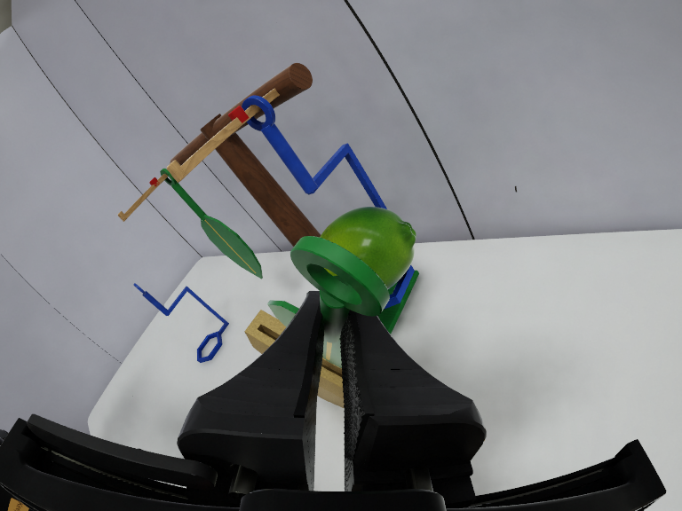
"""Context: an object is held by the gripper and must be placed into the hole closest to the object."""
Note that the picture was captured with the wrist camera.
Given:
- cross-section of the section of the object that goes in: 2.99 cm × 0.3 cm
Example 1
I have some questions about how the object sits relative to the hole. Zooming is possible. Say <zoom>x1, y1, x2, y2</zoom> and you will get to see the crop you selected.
<zoom>230, 260, 380, 410</zoom>
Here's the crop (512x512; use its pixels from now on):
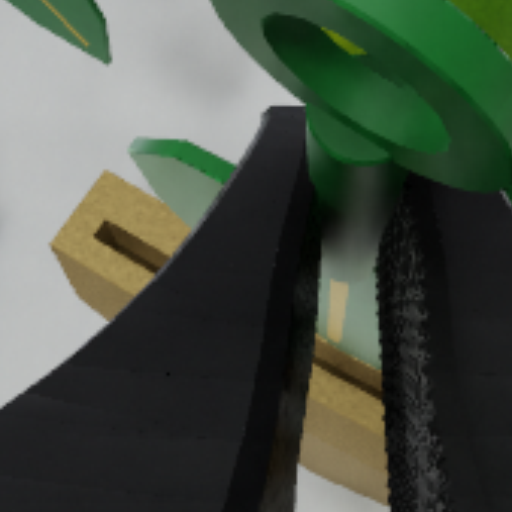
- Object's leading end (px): (337, 340)
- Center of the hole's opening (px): (335, 362)
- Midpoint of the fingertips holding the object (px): (354, 173)
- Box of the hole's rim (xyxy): [266, 318, 406, 407]
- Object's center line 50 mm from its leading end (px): (340, 311)
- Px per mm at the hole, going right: 4.5
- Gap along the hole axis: 8.3 mm
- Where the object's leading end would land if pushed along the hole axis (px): (336, 352)
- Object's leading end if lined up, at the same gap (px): (335, 351)
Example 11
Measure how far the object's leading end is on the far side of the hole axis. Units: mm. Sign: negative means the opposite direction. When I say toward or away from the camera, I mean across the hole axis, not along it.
2.5
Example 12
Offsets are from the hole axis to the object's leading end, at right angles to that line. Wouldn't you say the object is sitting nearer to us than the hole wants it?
No
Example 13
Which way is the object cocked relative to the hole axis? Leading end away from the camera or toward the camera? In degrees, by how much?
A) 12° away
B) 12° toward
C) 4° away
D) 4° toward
A
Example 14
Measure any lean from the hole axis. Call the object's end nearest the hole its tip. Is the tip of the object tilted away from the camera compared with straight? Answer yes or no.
yes
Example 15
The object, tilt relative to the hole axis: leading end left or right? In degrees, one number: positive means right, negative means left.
-1
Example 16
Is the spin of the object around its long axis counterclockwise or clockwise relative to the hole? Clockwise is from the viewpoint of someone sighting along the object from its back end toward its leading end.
Clockwise
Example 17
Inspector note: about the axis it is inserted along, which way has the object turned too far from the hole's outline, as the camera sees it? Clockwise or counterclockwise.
clockwise
